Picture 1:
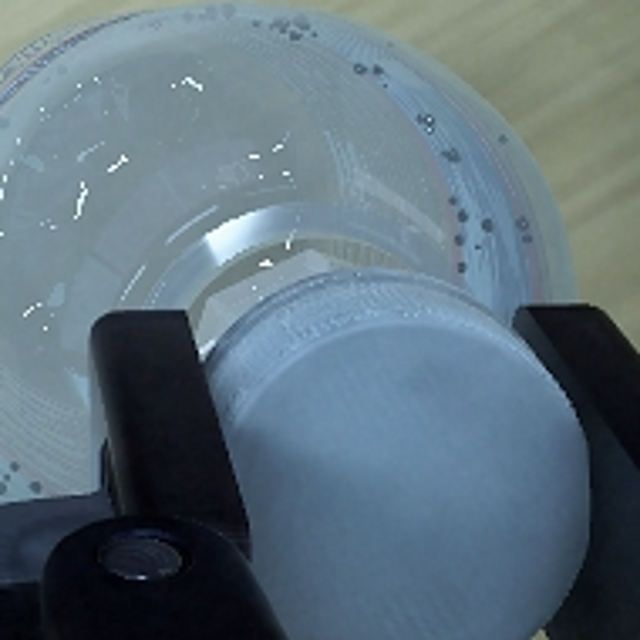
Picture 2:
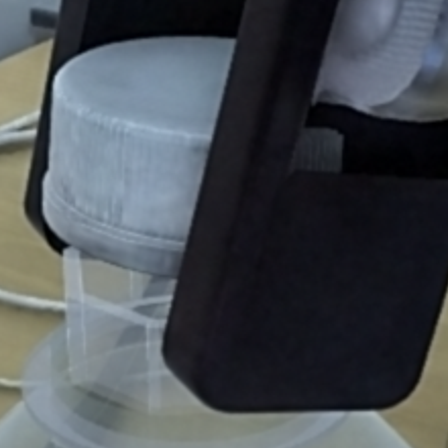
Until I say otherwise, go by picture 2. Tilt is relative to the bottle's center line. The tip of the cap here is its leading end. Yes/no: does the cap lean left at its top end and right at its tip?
no
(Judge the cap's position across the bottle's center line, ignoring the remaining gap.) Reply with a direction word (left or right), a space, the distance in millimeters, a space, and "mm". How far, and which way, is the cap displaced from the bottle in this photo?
right 1.6 mm
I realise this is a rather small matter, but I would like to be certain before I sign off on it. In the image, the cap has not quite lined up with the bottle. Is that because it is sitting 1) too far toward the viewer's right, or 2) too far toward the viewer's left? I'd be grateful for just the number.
1
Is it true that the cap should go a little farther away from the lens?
No
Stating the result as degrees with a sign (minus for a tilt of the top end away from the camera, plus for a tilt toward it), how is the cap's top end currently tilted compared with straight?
-2.0°
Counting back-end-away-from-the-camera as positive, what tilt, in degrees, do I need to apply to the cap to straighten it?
-2.0 degrees
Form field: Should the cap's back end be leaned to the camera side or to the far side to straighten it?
The back end should be leaned 2.0° to the camera side.
